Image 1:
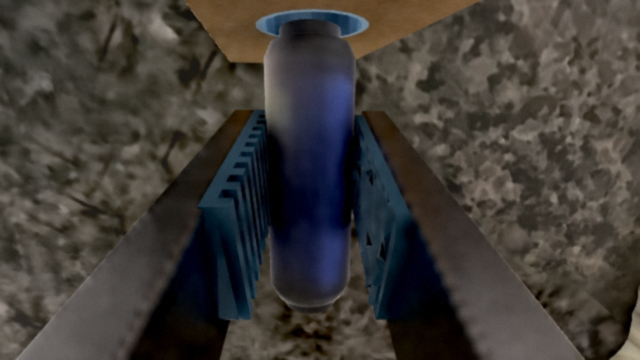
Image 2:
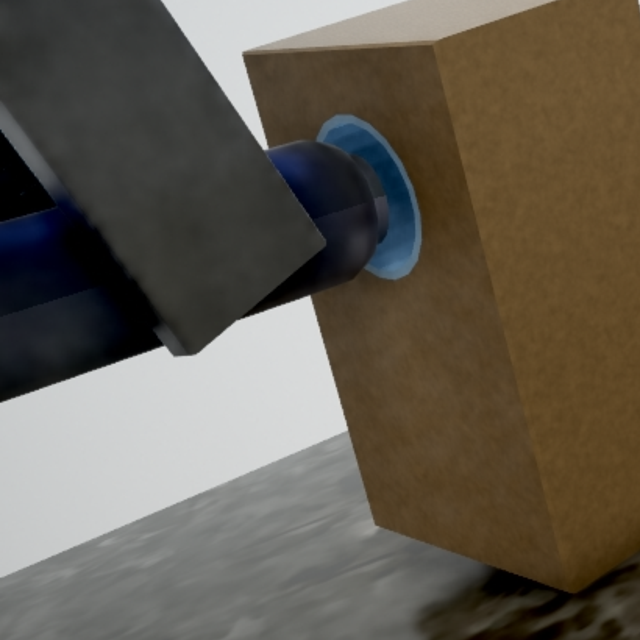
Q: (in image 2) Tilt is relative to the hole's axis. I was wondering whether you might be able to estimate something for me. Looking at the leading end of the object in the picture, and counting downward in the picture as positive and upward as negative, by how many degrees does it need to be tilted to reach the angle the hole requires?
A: -4°

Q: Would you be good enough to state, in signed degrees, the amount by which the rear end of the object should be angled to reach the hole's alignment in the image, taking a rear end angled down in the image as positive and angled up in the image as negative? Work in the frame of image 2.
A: +4°

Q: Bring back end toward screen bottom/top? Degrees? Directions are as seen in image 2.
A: Toward screen bottom, 4°
